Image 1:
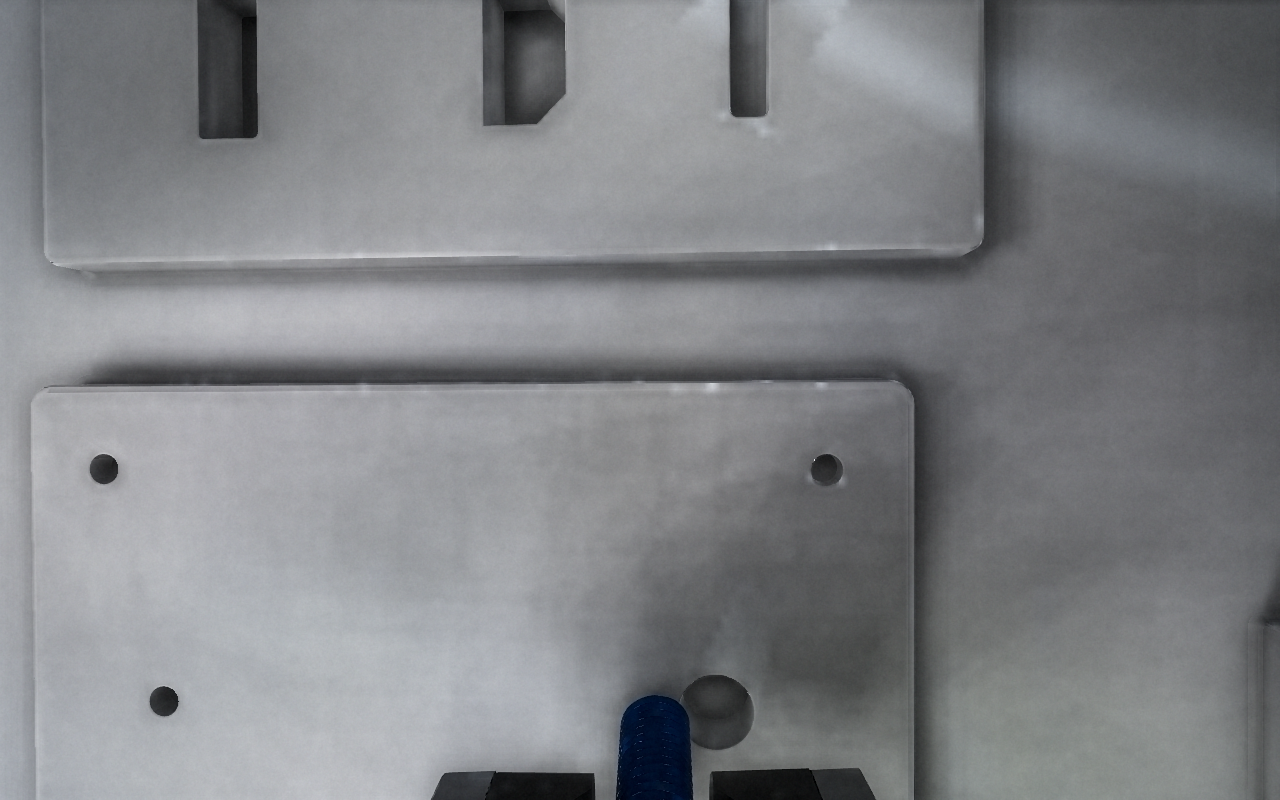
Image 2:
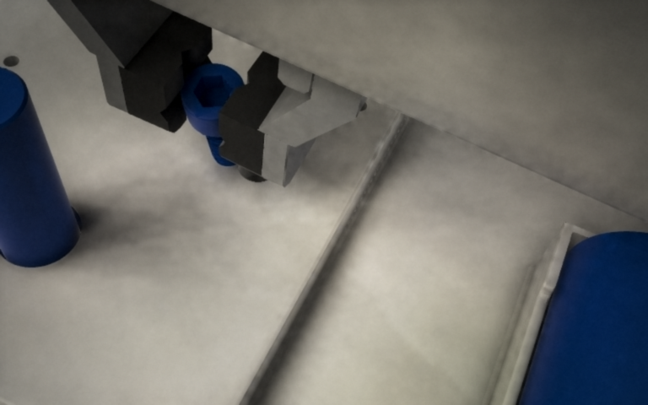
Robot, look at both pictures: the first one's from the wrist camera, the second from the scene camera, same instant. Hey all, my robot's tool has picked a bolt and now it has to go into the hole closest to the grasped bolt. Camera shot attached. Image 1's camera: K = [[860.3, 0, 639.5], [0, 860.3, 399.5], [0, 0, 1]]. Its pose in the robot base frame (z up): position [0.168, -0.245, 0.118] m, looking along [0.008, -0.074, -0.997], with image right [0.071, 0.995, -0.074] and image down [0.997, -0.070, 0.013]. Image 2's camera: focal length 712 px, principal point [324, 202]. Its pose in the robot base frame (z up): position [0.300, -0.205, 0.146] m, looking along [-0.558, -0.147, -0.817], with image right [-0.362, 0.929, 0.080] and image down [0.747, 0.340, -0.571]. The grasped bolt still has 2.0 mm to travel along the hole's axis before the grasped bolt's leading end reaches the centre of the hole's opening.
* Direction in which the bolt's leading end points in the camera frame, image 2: [-0.01, 0.34, 0.94]
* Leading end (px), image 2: [229, 150]
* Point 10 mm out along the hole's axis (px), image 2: [258, 138]
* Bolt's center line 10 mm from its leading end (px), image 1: [654, 780]
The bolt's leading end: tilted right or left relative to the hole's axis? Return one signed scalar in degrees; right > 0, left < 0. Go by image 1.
-4
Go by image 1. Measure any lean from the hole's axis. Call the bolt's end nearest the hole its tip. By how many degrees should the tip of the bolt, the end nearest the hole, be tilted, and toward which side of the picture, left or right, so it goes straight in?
4° to the right
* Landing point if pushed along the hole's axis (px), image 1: [656, 715]
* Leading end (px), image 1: [655, 721]
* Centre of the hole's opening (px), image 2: [258, 165]
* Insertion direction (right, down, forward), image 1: [0.07, -0.01, 1.00]
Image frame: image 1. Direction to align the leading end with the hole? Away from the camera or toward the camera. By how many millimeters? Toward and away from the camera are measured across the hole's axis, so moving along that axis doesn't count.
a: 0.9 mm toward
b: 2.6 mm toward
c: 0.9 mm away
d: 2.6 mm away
a
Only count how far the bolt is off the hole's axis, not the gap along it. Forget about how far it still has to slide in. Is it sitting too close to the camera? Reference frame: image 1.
No
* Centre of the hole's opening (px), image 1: [716, 712]
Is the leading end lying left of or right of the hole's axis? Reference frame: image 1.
Left
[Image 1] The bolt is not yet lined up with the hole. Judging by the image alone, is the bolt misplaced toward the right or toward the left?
Toward the left
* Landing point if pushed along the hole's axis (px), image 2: [229, 155]
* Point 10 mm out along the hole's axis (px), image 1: [717, 747]
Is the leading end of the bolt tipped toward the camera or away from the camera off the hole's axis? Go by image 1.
Toward
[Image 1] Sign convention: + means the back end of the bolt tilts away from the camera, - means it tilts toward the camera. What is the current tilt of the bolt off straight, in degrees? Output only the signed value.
+15
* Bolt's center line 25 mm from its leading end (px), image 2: [214, 98]
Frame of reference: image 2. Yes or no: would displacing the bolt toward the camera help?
Yes
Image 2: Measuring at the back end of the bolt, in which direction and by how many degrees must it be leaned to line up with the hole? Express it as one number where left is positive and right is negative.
-5°
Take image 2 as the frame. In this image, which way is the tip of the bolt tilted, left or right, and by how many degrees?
Right, 5 degrees
